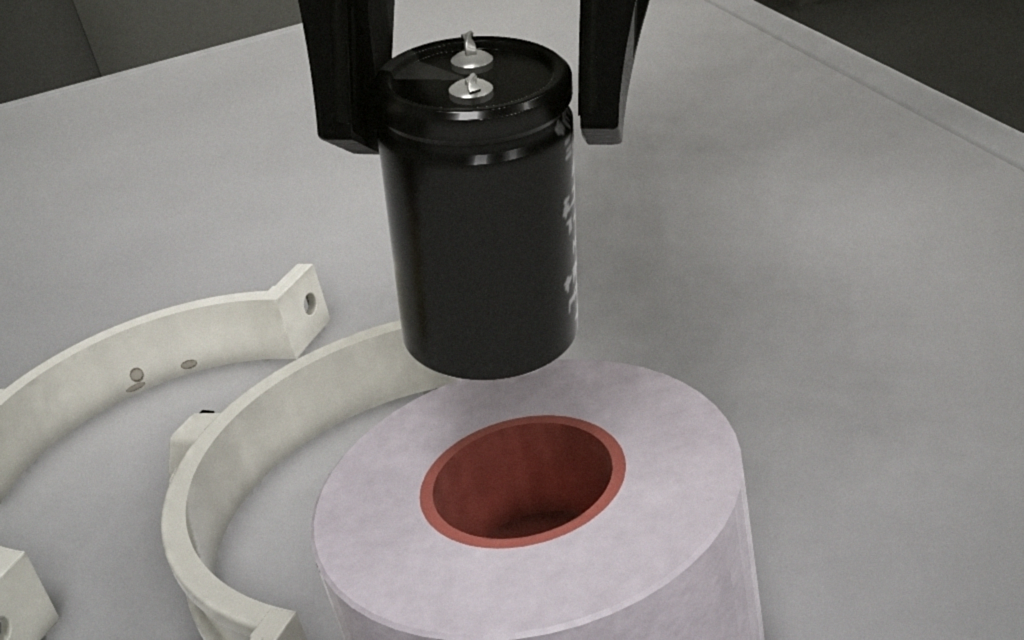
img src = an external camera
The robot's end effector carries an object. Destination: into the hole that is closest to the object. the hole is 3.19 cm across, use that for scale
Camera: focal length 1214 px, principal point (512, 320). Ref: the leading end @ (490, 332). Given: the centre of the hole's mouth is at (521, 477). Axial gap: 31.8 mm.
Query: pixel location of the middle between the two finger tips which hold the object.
(473, 139)

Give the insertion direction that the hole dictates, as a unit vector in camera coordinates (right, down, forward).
[0.19, 0.85, 0.49]

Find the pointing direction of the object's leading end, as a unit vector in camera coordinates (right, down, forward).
[0.05, 0.82, 0.57]

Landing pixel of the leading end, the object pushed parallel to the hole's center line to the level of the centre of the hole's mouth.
(527, 489)

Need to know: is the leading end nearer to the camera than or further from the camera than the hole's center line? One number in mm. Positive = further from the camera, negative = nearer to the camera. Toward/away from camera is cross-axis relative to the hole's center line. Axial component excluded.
-3.7

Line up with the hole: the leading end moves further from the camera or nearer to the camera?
Further

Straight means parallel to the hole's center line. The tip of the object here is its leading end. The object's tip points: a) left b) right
a

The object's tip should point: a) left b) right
b

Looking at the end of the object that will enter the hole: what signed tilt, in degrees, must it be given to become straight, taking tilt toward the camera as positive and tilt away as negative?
6°

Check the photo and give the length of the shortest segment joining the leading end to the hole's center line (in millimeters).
3.8 mm

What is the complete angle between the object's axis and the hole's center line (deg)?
9 degrees
